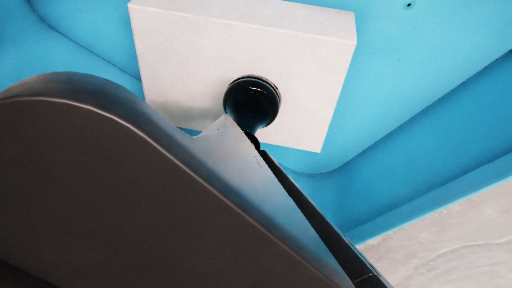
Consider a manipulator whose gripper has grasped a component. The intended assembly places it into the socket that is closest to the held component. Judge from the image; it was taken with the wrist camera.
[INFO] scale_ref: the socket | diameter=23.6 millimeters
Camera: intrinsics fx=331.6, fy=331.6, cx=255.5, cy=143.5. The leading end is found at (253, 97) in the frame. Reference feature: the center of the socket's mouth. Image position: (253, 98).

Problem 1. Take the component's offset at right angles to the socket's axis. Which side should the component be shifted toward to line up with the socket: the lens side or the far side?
the far side
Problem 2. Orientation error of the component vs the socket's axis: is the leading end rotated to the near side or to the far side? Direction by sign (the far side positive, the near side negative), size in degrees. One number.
1.8
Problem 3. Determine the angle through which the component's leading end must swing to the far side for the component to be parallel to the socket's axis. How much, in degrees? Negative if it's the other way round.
-1.8
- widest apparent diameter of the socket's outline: 56 px
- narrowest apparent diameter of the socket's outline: 45 px
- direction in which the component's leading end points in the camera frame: [0.16, -0.67, 0.72]
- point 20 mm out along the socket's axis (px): (244, 130)
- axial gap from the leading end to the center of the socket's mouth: 17.2 mm
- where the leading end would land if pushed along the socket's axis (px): (260, 71)
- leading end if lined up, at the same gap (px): (245, 125)
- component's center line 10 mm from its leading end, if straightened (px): (247, 115)
